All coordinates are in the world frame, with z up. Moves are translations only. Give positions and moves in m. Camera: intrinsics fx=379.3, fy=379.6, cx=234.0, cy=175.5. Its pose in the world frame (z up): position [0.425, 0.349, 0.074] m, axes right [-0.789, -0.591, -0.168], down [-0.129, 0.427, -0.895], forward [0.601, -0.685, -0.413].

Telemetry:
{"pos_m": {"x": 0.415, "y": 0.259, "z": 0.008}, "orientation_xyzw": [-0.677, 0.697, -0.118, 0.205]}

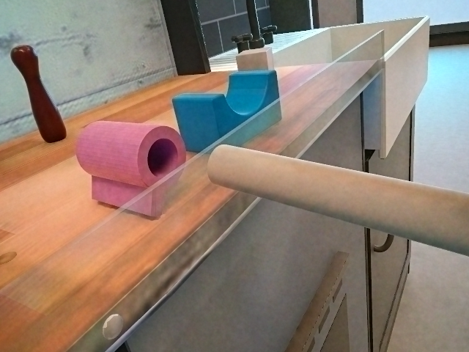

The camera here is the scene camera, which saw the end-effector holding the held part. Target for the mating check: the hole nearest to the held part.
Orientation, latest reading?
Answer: [-0.677, 0.697, -0.118, 0.205]
